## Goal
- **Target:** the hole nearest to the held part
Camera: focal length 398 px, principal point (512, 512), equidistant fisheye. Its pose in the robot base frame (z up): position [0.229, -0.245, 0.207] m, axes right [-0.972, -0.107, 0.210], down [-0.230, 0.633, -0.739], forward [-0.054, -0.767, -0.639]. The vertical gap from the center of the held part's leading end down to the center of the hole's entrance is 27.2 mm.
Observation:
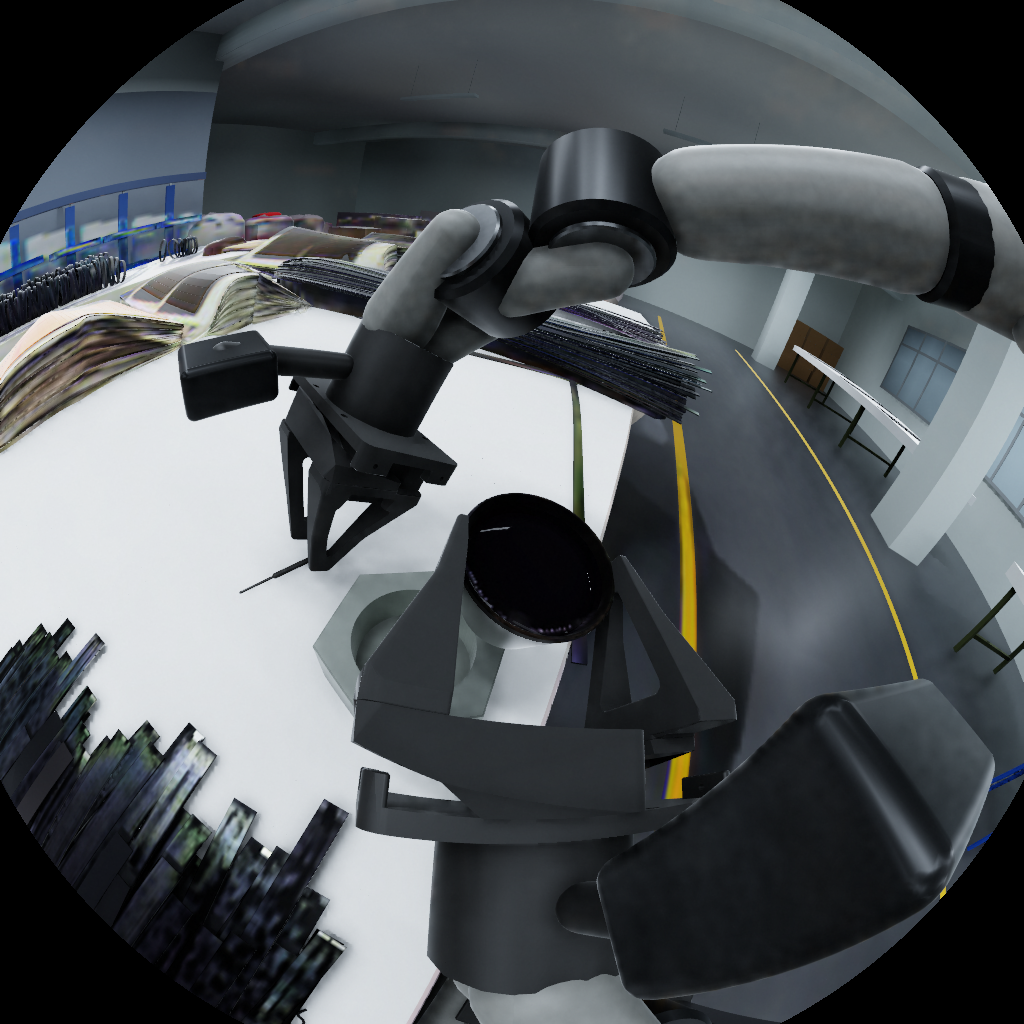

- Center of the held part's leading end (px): (505, 604)
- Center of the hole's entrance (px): (413, 640)
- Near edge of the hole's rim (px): (398, 696)
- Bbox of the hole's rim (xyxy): [350, 590, 476, 698]
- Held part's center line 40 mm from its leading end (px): (541, 559)
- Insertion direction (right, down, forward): [-0.21, 0.74, 0.64]
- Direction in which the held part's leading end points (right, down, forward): [-0.36, 0.61, 0.71]
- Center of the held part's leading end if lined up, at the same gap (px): (414, 609)

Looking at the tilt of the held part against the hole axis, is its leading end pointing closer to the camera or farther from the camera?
Farther

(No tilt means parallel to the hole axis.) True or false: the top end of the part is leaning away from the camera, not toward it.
False

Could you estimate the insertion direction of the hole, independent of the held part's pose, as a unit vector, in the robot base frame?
[0.00, 0.00, -1.00]

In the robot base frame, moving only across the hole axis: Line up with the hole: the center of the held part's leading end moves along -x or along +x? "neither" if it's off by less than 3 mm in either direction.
+x

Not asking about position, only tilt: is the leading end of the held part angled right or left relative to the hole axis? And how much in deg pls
Left, 9.7 deg

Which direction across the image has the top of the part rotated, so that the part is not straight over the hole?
Right

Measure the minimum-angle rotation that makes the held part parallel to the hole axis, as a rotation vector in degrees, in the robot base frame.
[7, 10, 0]

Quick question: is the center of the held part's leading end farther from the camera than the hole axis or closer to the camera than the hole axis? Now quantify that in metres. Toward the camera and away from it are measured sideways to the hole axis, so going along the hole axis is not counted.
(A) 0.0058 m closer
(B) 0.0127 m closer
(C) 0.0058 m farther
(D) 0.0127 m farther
D

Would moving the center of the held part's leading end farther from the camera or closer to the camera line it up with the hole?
Closer

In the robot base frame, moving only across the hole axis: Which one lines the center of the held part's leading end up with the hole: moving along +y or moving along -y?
+y
